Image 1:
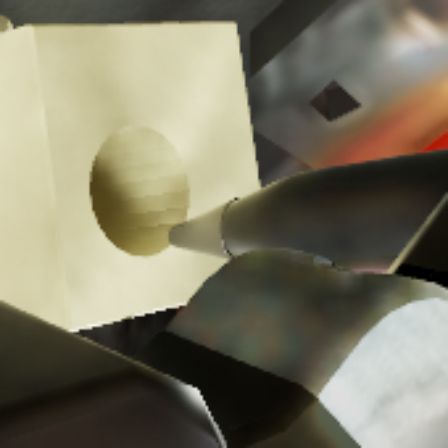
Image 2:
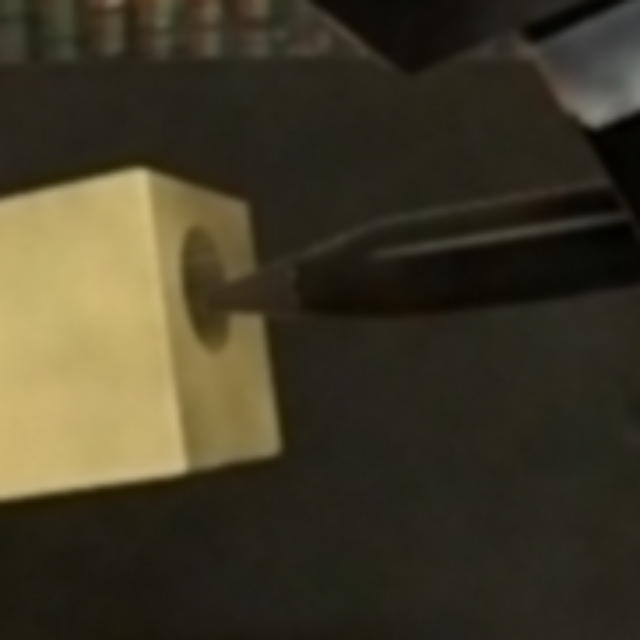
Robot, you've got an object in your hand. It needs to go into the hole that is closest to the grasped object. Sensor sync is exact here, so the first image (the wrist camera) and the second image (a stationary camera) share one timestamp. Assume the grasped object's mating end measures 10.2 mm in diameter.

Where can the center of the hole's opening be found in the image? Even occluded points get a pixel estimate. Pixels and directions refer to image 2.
(206, 289)

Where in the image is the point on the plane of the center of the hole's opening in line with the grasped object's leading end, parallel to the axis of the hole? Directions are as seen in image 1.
(161, 238)

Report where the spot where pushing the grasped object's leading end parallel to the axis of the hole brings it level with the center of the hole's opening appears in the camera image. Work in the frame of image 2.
(190, 305)

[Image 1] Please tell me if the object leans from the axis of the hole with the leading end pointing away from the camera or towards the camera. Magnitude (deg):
0°

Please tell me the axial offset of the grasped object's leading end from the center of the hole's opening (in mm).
2.2 mm

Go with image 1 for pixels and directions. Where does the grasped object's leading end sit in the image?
(175, 236)

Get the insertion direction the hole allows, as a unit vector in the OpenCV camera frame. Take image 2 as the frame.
[-0.96, 0.12, 0.25]

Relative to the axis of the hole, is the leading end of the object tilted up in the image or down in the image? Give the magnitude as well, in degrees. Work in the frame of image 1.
Up, 1°

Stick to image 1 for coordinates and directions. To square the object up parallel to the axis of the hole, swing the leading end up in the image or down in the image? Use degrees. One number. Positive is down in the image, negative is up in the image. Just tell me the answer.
1

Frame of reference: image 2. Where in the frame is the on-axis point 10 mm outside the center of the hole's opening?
(295, 273)

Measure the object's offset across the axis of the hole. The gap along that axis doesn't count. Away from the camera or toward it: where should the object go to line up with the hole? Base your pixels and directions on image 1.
Toward it

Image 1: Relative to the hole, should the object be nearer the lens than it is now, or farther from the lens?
Nearer

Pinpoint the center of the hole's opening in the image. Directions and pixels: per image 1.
(141, 190)

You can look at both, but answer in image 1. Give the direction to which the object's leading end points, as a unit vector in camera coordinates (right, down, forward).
[-0.73, 0.17, 0.66]

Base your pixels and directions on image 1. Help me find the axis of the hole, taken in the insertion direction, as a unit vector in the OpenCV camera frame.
[-0.73, 0.18, 0.66]

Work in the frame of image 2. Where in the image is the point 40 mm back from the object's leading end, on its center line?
(604, 238)

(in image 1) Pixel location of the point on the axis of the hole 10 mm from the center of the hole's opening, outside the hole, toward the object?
(206, 180)

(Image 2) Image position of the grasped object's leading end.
(210, 301)

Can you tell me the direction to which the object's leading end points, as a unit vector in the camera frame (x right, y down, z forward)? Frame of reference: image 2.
[-0.96, 0.12, 0.26]

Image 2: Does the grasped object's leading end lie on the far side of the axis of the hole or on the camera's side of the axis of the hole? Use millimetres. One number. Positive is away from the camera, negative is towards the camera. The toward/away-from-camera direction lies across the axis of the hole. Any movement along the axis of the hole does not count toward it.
-5.5

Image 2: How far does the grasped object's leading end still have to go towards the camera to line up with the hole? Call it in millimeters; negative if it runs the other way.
-5.5

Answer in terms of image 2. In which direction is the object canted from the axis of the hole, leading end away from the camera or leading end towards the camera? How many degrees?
Away, 1°

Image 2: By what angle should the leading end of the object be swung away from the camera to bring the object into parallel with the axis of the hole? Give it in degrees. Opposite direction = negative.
-1
